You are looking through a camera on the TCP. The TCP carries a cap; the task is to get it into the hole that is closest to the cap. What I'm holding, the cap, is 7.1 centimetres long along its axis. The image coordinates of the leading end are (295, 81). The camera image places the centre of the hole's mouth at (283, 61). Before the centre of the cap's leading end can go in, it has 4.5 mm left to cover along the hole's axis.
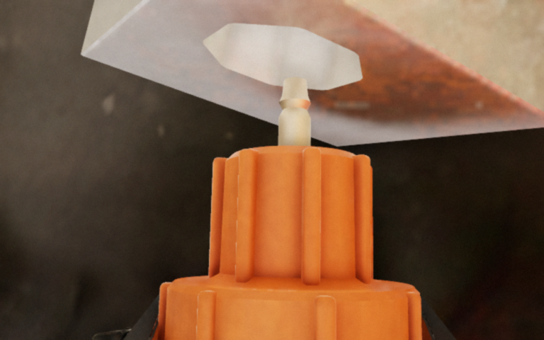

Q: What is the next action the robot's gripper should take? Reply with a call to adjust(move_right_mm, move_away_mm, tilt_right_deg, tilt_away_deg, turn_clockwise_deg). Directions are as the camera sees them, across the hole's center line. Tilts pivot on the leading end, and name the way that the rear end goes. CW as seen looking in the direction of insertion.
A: adjust(-4.0, -0.8, -9, 0, 0)

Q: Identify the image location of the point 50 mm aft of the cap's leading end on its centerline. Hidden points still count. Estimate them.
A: (292, 274)

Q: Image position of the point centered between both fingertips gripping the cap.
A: (291, 288)

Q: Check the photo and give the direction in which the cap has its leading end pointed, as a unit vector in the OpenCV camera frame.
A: [0.02, -0.99, 0.15]

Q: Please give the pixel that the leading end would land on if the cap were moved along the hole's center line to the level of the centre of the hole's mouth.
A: (298, 64)

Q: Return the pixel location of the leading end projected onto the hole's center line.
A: (280, 77)
